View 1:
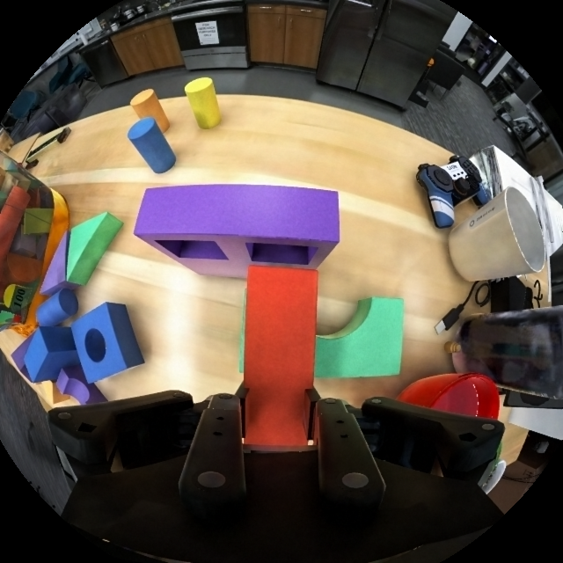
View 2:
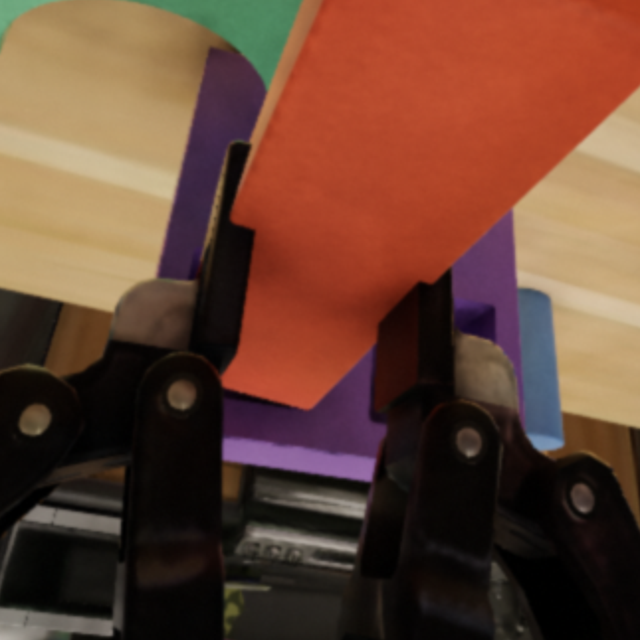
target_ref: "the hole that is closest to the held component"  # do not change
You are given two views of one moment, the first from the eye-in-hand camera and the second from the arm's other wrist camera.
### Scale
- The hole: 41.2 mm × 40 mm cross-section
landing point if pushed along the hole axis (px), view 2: (250, 336)

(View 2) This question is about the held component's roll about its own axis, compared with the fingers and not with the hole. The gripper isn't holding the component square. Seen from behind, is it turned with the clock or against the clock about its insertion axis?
It's turned with the clock.

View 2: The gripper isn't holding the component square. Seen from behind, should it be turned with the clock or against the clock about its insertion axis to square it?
It should be turned against the clock.
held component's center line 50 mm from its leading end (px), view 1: (275, 357)

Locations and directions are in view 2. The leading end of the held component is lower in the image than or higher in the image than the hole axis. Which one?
lower

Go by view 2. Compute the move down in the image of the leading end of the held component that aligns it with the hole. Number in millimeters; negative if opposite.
-3.1
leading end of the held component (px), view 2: (259, 323)
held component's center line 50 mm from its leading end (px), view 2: (308, 246)

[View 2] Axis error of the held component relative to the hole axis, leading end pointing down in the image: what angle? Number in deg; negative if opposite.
1

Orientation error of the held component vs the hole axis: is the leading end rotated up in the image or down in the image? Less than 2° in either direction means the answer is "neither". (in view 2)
neither
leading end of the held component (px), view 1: (279, 272)

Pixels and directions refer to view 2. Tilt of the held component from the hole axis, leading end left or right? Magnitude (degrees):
right, 1°
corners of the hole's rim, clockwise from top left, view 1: (244, 242), (319, 247), (307, 265), (251, 261)
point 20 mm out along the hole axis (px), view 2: (267, 301)
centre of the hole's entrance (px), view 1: (280, 255)
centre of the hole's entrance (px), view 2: (251, 325)
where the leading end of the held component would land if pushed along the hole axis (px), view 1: (280, 253)
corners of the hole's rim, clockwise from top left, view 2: (195, 244), (325, 271), (312, 412), (165, 388)

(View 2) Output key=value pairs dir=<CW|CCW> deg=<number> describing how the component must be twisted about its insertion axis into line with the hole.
dir=CCW deg=6

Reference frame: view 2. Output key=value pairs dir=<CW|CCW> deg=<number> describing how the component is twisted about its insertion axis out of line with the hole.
dir=CW deg=6
